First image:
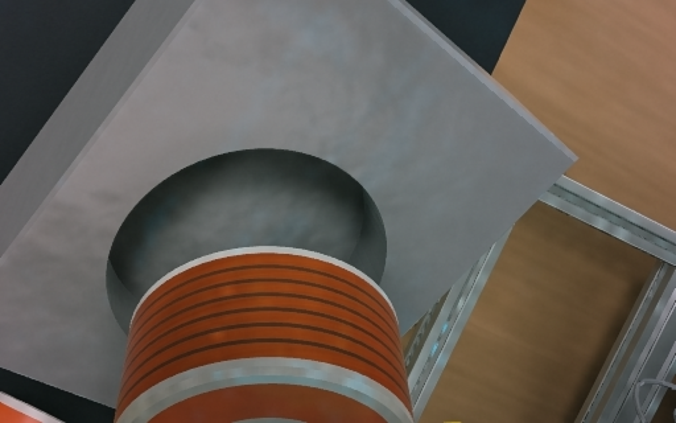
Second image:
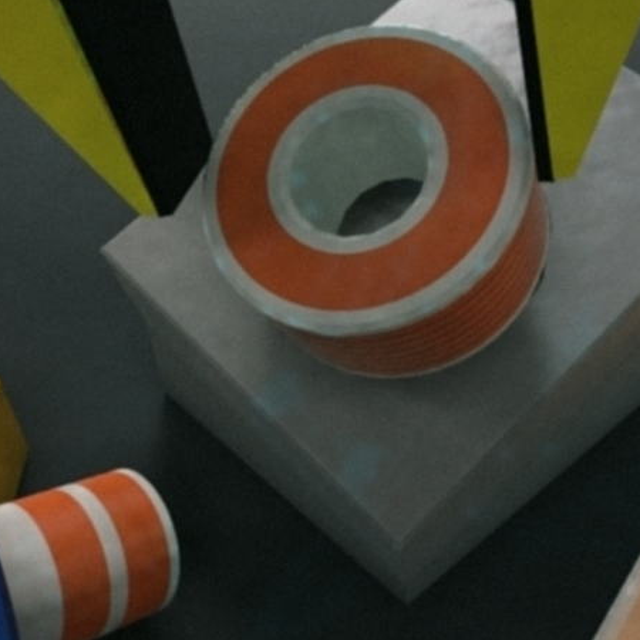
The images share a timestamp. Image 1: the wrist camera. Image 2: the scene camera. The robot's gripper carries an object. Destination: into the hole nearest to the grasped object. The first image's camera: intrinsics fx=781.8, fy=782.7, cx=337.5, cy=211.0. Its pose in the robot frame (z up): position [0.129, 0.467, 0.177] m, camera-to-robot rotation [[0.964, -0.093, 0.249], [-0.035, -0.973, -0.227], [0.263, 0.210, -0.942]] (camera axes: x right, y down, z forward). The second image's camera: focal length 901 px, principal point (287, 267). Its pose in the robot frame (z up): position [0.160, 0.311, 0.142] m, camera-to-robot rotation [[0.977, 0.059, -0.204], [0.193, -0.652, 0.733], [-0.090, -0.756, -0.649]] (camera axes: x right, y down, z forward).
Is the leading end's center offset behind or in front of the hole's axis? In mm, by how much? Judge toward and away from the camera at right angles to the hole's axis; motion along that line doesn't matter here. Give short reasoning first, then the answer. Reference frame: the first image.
The first image: leading end at (266, 339), hole at (252, 273)
The second image: leading end at (398, 236), hole at (400, 227)
Let g be the gap along the axis, d the offset away from the first image's camera, and s the offset to the right in the first image
s ≈ -0.8 mm
In the first image it looks 11.1 mm out along the axis: 0.62 g + 0.78 d = 11.1
In the second image it looks -1.4 mm out along the axis: 0.52 g - 0.85 d + 0.04 s = -1.4
Solving: g = 9.0 mm, d = 7.1 mm
=> Behind, 7.1 mm
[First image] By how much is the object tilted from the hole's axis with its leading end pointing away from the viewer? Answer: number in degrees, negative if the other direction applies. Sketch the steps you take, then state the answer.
If it were straight, the object would be seen about 43° from end-on
It's seen about 50° from end-on
Its rear end leans 50 - 43 = 7° away from the viewer, so its leading end points toward the viewer
=> -7
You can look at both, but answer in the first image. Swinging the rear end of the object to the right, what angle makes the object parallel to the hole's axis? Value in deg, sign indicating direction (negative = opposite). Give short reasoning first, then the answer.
Leading end at (266, 339)
10 mm back along its center line: (266, 389)
If it were straight, that would be at (277, 381)
The difference has a component of 13.4 px to the left
At about 6.48 px/mm, that's 13.4 / 6.48 = 2.1 mm
Its rear end leans asin(2.1 / 10) = 12° that way, so its leading end points to the right
=> +12
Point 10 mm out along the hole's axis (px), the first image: (263, 310)
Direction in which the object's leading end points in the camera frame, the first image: [-0.07, -0.66, 0.75]
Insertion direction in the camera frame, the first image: [-0.26, -0.54, 0.80]
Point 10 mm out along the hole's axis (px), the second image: (397, 193)
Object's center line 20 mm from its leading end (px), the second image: (361, 178)
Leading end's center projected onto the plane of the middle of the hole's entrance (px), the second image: (400, 265)
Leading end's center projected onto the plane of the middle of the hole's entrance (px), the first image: (256, 305)
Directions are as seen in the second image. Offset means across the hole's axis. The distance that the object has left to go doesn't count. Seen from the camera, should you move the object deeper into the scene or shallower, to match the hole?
Deeper
